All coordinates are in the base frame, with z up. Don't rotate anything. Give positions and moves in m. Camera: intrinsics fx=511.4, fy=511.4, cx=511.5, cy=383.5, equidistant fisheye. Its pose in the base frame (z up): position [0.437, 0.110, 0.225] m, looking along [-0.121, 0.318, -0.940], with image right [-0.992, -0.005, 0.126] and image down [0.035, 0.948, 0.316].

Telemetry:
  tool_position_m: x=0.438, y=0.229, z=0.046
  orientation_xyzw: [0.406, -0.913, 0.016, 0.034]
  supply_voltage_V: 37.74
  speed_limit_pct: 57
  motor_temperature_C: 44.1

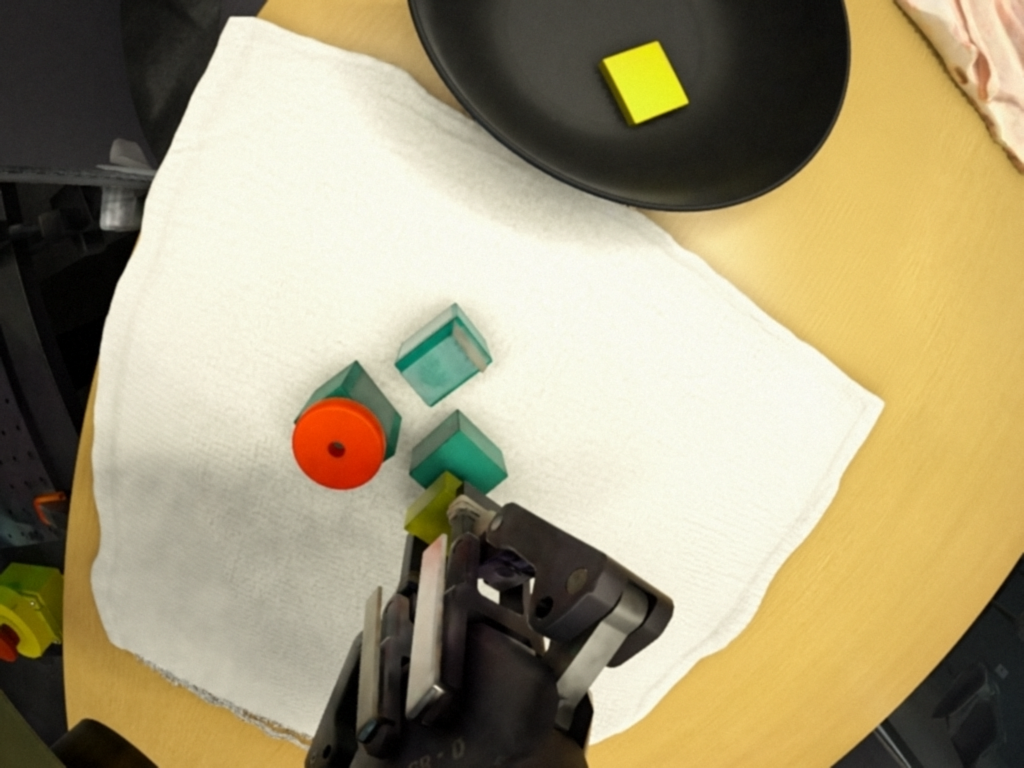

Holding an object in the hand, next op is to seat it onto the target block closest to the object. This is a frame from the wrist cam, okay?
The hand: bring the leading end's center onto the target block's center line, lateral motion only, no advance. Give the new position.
x=0.435, y=0.218, z=0.046
